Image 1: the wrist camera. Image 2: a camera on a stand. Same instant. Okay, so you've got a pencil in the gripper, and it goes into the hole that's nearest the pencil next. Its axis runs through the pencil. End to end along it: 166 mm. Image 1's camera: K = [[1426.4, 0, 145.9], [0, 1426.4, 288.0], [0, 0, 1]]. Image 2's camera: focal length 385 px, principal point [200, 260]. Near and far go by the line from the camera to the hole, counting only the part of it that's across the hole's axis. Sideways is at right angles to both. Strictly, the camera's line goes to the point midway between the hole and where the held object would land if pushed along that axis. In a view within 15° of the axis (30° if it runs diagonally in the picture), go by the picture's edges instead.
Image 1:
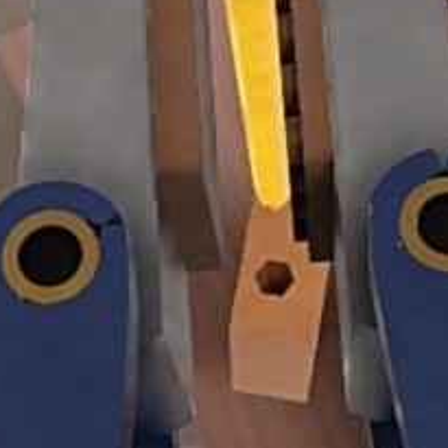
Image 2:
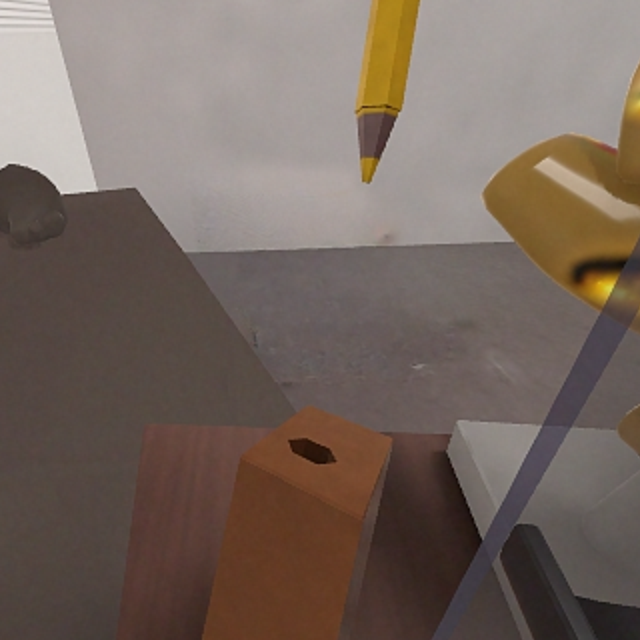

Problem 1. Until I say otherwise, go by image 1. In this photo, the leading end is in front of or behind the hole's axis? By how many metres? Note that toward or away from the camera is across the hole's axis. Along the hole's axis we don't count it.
0.0034 m in front
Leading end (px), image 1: [276, 207]
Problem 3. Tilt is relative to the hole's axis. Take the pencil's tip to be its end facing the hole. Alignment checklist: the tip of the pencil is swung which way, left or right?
right
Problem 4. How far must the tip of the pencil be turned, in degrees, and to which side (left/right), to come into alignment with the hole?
3 degrees, left
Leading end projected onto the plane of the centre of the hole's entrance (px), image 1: [272, 291]
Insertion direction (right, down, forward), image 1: [0.07, 0.33, 0.94]
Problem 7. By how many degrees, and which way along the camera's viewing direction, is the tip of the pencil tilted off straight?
6° away from the camera
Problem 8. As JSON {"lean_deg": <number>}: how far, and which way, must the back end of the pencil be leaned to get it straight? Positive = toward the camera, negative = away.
{"lean_deg": -6}
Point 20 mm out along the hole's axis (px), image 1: [276, 246]
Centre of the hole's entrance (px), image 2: [311, 450]
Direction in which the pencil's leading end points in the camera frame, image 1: [0.12, 0.23, 0.97]
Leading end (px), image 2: [366, 182]
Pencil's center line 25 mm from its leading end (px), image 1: [271, 167]
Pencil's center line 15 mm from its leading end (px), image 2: [380, 93]
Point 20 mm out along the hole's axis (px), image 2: [334, 344]
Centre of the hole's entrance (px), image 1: [274, 278]
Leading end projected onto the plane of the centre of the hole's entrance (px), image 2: [307, 457]
